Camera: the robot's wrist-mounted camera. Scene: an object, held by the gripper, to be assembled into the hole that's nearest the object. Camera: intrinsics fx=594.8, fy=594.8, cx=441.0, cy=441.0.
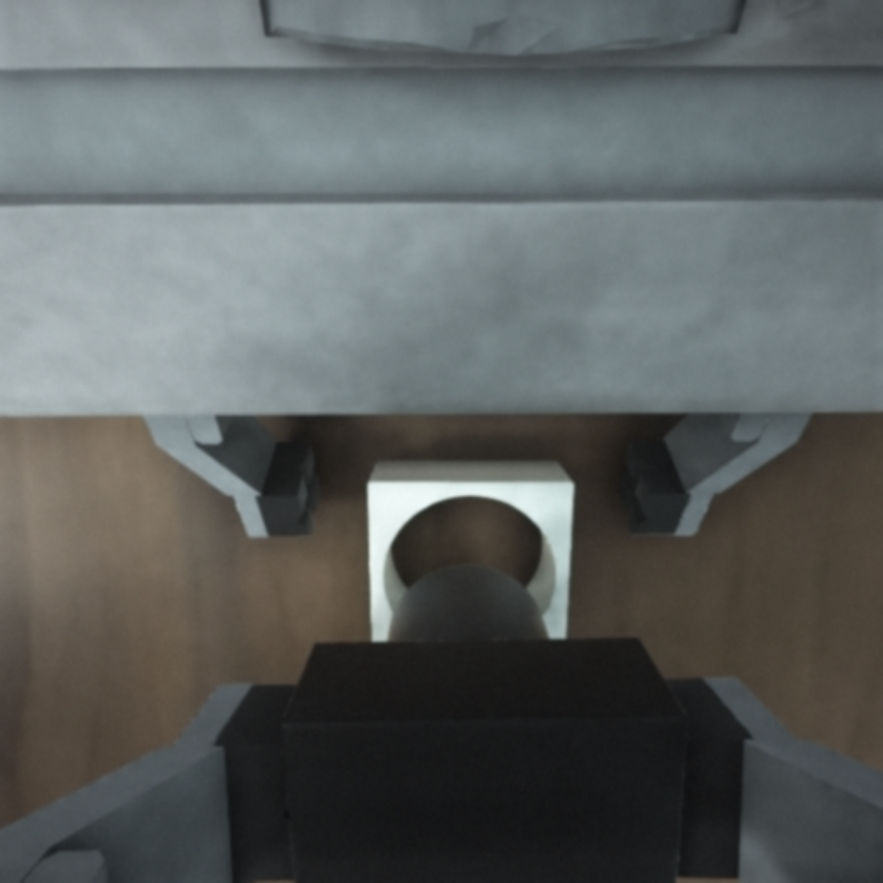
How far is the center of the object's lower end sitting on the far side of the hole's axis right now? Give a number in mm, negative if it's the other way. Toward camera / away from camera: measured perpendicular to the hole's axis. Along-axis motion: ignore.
11
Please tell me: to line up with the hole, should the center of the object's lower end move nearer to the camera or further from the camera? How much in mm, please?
nearer, 11 mm
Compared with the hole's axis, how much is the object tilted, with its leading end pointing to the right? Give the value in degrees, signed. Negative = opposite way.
0
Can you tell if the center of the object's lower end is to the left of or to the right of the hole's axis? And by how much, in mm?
left, 2 mm
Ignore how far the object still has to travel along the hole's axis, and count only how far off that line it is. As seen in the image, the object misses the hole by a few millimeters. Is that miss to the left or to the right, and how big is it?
To the left, 2 mm
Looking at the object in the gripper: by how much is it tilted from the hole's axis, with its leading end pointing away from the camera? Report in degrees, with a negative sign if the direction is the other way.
1
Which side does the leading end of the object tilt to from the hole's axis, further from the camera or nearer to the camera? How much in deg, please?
further, 1°
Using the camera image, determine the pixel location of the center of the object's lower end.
[466, 637]
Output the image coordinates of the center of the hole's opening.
[469, 577]
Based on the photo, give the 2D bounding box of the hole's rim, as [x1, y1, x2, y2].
[383, 495, 554, 654]
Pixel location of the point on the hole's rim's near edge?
[462, 495]
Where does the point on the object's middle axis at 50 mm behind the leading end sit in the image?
[478, 813]
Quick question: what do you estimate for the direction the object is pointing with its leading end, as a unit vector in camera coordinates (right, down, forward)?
[0.01, -0.20, 0.98]
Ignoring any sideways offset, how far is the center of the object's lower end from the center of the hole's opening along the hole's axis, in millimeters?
8 mm
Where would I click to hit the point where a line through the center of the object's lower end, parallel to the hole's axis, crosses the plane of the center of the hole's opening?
[465, 620]
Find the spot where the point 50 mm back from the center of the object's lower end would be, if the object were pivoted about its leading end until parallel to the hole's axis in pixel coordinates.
[480, 820]
